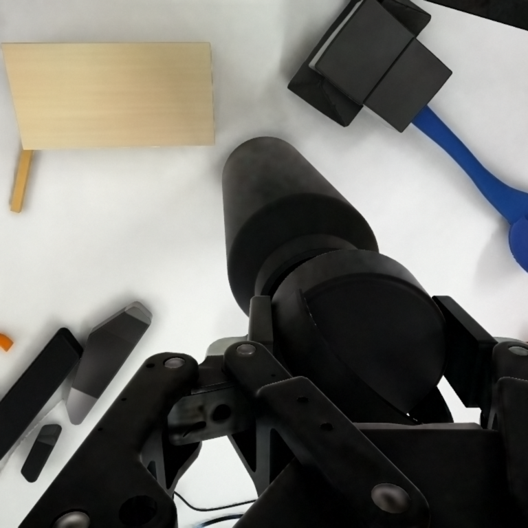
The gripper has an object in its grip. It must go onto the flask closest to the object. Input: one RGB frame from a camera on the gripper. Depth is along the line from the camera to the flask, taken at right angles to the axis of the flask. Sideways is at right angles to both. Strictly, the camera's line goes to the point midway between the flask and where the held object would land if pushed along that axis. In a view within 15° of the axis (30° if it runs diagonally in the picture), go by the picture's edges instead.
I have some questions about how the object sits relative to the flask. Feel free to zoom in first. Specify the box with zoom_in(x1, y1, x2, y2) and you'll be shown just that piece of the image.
zoom_in(210, 190, 480, 460)
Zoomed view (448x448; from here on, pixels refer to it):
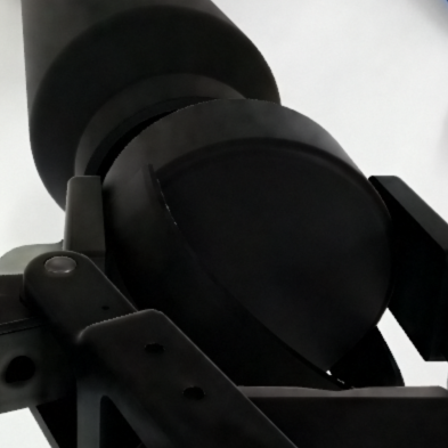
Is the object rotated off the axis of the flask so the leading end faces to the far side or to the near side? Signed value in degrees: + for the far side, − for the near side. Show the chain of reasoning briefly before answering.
If it were straight, the object would be seen about 34° from end-on
It's seen about 31° from end-on
Its tail end leans 34 - 31 = 3° to the near side, so its leading end points to the far side
Answer: 3
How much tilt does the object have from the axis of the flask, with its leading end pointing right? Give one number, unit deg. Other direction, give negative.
4
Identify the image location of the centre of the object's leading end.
(226, 222)
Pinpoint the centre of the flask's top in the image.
(185, 195)
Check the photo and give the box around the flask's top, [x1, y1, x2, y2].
[80, 96, 289, 285]
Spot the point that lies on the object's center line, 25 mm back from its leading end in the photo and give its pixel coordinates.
(250, 285)
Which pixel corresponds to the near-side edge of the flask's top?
(143, 107)
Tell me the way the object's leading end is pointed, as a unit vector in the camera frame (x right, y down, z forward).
[-0.02, -0.37, 0.93]
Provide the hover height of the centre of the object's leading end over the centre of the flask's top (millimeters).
16.3
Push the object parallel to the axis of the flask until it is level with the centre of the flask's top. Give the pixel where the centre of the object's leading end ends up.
(209, 188)
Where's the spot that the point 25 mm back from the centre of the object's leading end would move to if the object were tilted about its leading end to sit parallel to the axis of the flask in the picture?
(260, 287)
